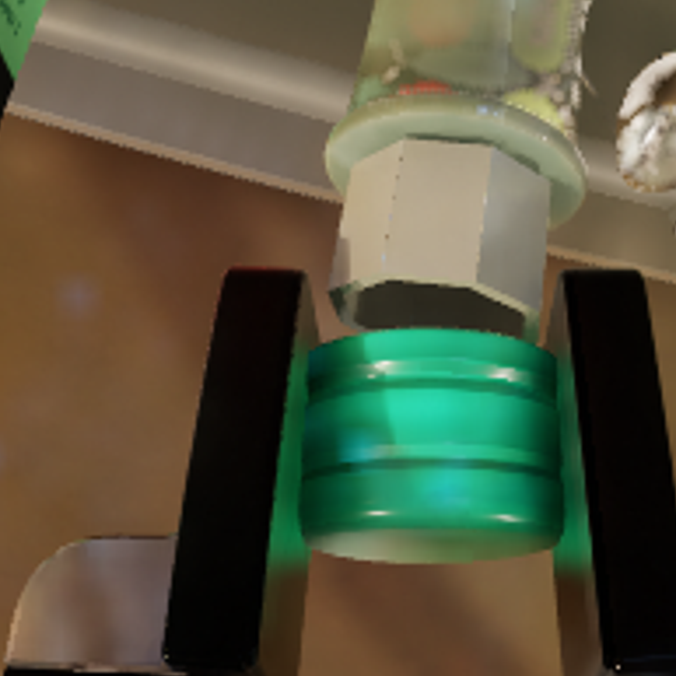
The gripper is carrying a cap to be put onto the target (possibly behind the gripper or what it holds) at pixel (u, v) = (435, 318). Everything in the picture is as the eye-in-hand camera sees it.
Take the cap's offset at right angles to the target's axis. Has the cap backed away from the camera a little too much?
Yes

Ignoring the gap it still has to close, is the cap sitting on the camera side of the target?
No

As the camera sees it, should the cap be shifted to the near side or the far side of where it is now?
the near side

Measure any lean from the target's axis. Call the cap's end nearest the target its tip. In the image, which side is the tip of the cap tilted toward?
Left
